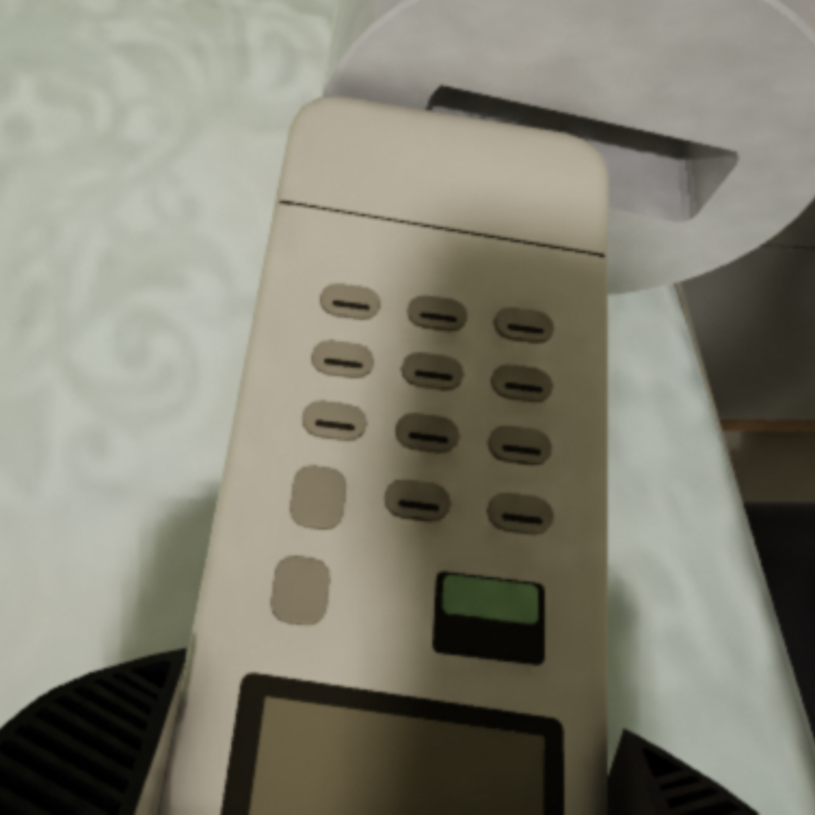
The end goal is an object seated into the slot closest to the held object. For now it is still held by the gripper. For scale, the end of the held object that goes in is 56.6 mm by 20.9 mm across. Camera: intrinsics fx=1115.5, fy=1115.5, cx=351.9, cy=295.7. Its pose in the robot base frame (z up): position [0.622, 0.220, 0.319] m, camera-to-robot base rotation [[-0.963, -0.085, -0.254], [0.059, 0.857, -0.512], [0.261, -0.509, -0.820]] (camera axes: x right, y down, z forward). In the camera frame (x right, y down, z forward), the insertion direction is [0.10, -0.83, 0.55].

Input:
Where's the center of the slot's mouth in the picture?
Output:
[570, 158]

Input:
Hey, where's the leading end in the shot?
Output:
[444, 144]

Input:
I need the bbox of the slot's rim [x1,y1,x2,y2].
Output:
[403, 83, 745, 225]

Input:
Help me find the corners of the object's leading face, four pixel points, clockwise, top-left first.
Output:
[316, 86], [590, 129], [561, 197], [309, 157]

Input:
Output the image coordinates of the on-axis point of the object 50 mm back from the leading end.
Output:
[422, 382]

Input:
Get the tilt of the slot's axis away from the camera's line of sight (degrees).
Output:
49°

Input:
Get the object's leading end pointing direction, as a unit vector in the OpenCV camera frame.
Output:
[0.11, -0.84, 0.53]

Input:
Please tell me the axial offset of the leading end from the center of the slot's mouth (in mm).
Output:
1.7 mm

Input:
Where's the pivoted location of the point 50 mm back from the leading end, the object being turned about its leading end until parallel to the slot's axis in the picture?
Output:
[428, 380]

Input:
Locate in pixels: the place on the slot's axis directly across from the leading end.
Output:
[570, 165]

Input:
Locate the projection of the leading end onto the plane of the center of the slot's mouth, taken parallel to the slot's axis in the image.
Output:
[445, 137]

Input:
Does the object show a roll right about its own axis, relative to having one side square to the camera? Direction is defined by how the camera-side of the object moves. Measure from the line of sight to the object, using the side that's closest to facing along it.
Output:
Yes

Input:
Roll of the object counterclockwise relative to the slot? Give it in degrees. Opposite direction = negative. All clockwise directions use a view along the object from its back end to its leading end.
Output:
6

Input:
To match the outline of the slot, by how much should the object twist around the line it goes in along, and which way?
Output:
Clockwise, 6°.

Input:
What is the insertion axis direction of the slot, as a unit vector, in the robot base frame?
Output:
[-0.16, -0.99, 0.00]

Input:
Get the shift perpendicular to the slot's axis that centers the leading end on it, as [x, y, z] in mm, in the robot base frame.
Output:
[-23.3, 3.9, 2.9]

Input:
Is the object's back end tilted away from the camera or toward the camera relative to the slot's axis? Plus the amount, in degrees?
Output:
Away, 1°

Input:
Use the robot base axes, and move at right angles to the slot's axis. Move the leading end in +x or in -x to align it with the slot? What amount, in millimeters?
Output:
-x, 23.3 mm

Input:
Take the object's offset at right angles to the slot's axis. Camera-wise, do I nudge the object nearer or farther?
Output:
farther

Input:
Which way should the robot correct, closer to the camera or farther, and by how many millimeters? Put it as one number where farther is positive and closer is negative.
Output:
+5.6 mm

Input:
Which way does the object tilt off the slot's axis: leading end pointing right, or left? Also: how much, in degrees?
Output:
Right, 1°
